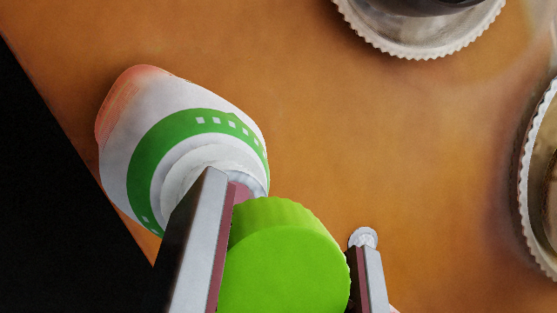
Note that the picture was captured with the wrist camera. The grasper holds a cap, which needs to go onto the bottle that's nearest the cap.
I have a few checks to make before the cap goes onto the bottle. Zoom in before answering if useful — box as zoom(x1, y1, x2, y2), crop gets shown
zoom(110, 53, 370, 313)
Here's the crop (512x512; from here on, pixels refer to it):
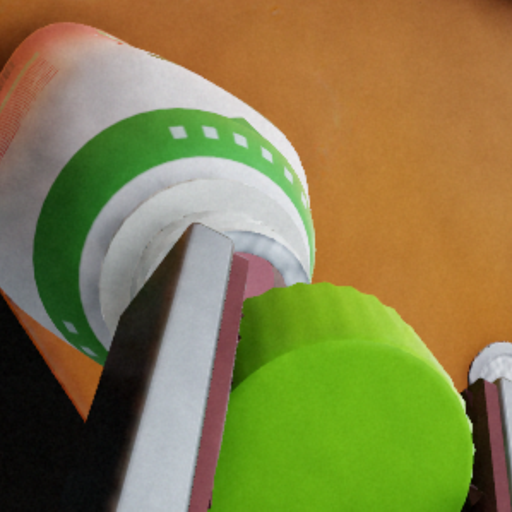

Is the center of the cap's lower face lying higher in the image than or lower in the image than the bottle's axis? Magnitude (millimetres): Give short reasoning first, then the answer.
Leading end at (305, 409), bottle at (232, 313)
Gap along the axis ≈ 33.4 mm
Pushed straight on, it lands at (231, 318)
Its miss has a component of 5.4 px down in the image
Scale that way ≈ 6.43 px/mm
Offset = 5.4 / 6.43 = 0.8 mm
Final answer: lower, 0.8 mm

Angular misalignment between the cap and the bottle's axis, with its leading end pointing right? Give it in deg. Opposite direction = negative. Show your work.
Leading end at (305, 409)
10 mm back along its center line: (323, 449)
If it were straight, that would be at (334, 447)
The difference has a component of 10.9 px left
At about 8.81 px/mm, that's 10.9 / 8.81 = 1.2 mm
Its rear end leans asin(1.2 / 10) = 7° that way, so its leading end points right
Final answer: +7

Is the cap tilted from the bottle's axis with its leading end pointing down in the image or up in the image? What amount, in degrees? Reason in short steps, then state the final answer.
Leading end at (305, 409)
10 mm back along its center line: (323, 449)
If it were straight, that would be at (334, 447)
The difference has a component of 0.6 px down in the image
At about 8.48 px/mm, that's 0.6 / 8.48 = 0.1 mm
Its rear end leans asin(0.1 / 10) = 1° that way, so its leading end points up in the image
Final answer: up, 1 degree

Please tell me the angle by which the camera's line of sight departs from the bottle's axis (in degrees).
24 degrees

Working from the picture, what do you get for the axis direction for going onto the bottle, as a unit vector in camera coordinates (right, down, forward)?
[-0.35, -0.22, 0.91]

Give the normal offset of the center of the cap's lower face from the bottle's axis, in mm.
0.8 mm
